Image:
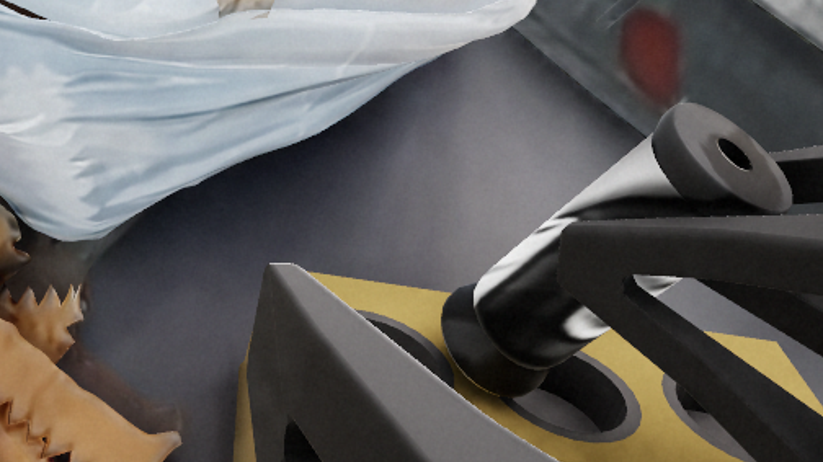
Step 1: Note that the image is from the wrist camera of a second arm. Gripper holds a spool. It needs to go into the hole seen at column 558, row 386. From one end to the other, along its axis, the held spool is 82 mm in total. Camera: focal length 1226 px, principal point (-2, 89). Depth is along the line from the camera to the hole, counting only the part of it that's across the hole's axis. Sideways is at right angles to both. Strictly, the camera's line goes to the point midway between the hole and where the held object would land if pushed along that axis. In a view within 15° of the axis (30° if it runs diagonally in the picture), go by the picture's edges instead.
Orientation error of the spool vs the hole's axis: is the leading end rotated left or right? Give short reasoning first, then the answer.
Leading end at (485, 346)
50 mm back along its center line: (626, 239)
If it were straight, that would be at (551, 178)
The difference has a component of 92.6 px right
At about 4.95 px/mm, that's 92.6 / 4.95 = 18.7 mm
Its back end leans asin(18.7 / 50) = 22° that way, so its leading end points left
Answer: Left

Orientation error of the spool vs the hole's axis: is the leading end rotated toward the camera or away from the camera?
Away

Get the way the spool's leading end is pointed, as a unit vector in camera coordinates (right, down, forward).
[-0.34, 0.62, 0.71]

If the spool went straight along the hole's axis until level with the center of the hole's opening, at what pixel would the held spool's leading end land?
(478, 366)

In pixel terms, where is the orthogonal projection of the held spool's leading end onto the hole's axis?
(567, 366)

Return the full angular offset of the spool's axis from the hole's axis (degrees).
24 degrees
